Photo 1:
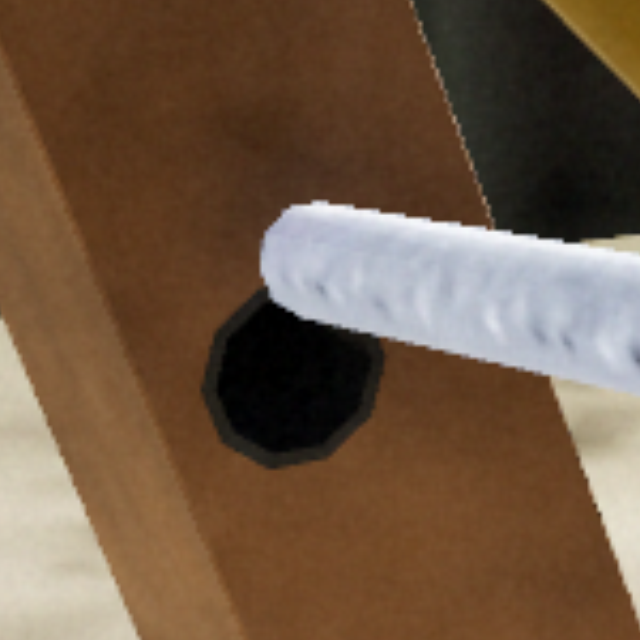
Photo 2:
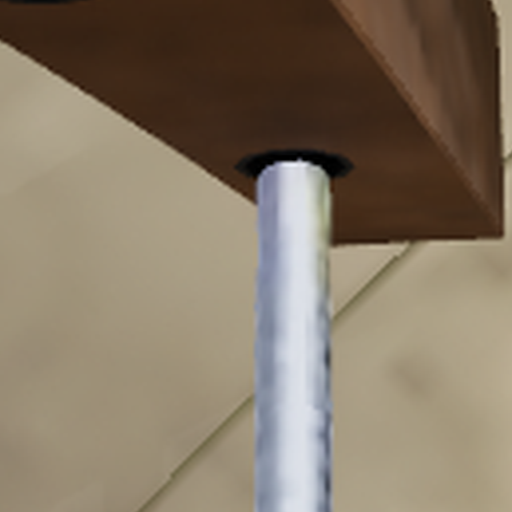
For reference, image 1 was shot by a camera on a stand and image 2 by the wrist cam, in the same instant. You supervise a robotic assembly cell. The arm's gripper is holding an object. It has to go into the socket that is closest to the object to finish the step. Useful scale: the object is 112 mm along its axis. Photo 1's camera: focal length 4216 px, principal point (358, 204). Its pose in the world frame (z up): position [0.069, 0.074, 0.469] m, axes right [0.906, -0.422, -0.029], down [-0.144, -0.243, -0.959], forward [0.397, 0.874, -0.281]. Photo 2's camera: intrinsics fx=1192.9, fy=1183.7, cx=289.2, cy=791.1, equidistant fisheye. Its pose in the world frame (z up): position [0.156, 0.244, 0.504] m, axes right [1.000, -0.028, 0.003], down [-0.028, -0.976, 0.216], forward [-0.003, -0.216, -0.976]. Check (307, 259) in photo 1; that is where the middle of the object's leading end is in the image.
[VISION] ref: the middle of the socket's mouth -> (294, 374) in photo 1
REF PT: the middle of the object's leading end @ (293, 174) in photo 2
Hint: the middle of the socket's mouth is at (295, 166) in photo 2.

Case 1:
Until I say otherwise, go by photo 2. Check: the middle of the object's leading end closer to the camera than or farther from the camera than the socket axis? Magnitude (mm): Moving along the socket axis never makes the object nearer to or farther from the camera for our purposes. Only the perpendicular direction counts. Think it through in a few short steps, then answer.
Photo 2: leading end at (293, 174), socket at (295, 166)
Photo 1: leading end at (307, 259), socket at (294, 374)
Let g be the gap along the axis, d the offset away from photo 2's camera, and s the offset to the right in photo 2
s ≈ -0.2 mm
In photo 2 it looks 0.7 mm out along the axis: 0.95 g + 0.31 d = 0.7
In photo 1 it looks -5.5 mm across the axis (down is positive): 0.74 d - 0.67 s = -5.5
Solving: g = 3.2 mm, d = -7.6 mm
Answer: closer, 7.6 mm

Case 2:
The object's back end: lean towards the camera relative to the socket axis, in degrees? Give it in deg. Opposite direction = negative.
11

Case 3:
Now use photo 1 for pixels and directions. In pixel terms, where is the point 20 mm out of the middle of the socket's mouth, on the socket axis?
(442, 483)

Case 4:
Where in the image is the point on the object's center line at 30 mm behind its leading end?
(540, 305)

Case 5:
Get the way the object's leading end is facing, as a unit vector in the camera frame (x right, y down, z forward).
[-0.38, -0.06, 0.92]

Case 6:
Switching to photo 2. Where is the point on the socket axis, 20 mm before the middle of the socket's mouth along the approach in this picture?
(295, 372)

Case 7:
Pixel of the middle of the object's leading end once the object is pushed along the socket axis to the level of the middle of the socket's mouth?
(293, 141)

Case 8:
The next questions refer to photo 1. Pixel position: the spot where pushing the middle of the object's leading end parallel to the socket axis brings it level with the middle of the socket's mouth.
(285, 244)

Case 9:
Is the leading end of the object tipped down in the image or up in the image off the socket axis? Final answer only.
down

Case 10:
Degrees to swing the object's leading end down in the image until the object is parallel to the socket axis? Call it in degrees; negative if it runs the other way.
-11

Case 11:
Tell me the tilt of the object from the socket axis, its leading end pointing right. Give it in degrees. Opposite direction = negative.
0
